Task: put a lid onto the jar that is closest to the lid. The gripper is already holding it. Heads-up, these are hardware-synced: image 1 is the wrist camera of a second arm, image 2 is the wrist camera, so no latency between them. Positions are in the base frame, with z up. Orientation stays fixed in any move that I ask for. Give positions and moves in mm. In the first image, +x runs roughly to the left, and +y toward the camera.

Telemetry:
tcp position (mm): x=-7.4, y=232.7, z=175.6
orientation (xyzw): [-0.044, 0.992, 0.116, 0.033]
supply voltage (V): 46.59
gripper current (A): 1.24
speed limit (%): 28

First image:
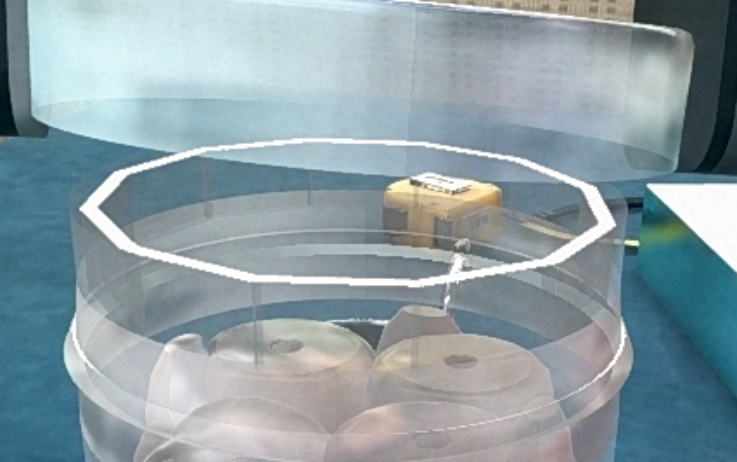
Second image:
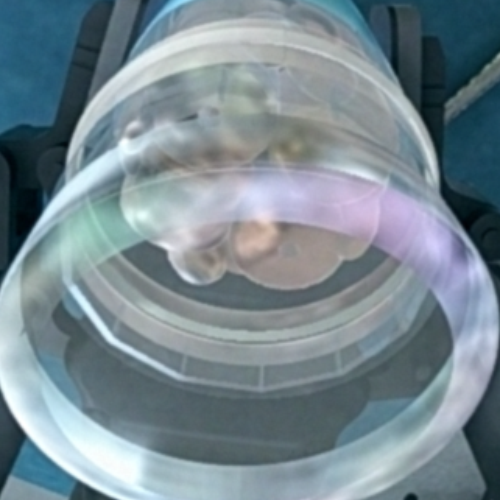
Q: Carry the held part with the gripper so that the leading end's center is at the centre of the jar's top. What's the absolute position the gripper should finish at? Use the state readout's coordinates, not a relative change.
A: x=-7.3, y=229.3, z=169.0
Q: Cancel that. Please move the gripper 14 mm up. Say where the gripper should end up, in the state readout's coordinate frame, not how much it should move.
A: x=-7.4, y=232.7, z=189.6
